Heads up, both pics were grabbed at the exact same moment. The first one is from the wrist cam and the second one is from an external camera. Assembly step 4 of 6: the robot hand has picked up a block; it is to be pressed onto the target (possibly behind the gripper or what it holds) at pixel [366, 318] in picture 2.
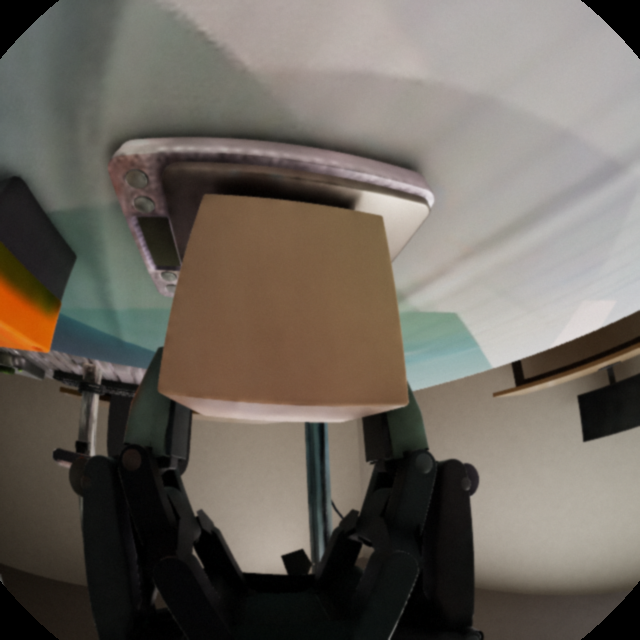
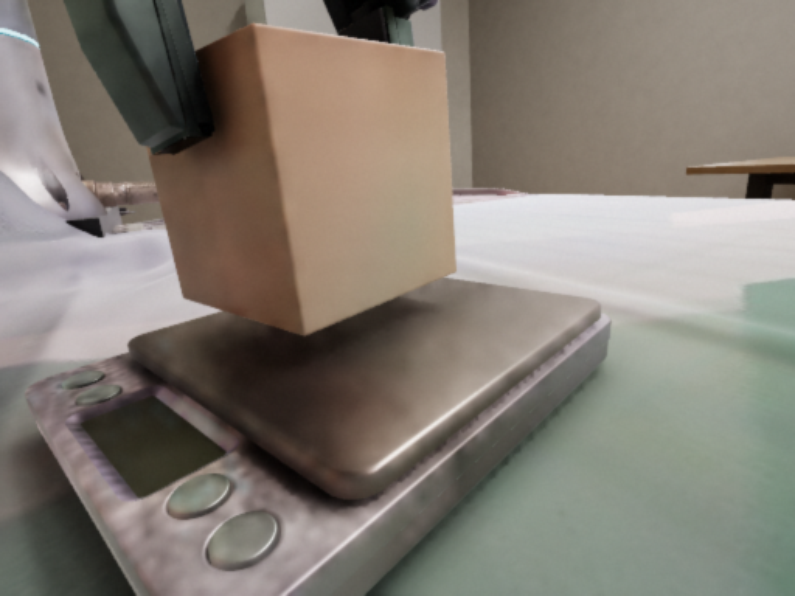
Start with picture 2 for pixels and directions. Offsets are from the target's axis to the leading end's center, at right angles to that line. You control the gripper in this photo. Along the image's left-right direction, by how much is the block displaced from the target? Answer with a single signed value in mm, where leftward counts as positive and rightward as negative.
+12.2 mm

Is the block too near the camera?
No

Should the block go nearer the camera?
Yes

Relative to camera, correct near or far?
Near
